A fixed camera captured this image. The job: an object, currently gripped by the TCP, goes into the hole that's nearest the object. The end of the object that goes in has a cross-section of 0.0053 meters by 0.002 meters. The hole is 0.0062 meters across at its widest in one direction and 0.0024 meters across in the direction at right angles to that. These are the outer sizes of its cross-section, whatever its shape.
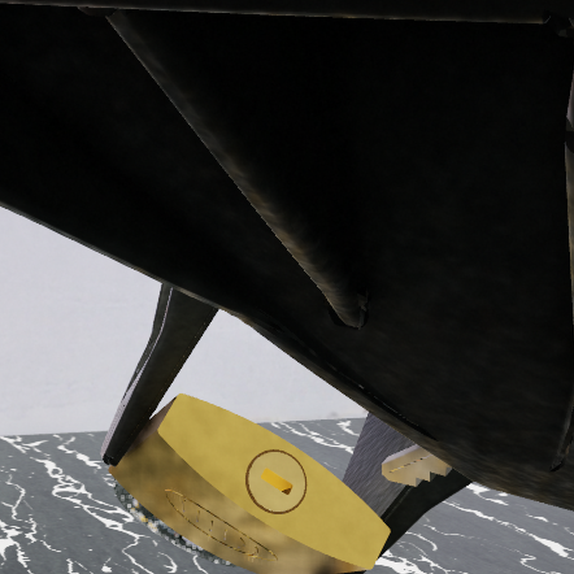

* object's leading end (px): (387, 472)
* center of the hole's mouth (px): (276, 481)
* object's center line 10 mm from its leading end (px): (427, 457)
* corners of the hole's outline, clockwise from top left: (265, 467), (294, 485), (288, 496), (259, 477)
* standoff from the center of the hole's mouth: 32.6 mm
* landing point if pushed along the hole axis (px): (287, 503)
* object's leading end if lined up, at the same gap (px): (374, 444)
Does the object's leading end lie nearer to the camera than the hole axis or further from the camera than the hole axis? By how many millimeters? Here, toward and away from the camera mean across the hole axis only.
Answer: further, 0.5 mm
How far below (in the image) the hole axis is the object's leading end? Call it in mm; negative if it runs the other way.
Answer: +4.4
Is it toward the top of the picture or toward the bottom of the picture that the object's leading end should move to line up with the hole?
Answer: up
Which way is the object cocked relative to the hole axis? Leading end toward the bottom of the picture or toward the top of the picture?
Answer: down
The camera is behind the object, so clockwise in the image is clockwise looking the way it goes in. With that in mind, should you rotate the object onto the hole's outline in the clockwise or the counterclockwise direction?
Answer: Rotate it in the counterclockwise direction.
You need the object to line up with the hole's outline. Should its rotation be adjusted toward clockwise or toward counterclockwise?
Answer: It should be adjusted toward counterclockwise.
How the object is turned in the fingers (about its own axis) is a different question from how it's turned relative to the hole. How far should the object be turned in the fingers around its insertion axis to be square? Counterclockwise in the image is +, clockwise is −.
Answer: 10°
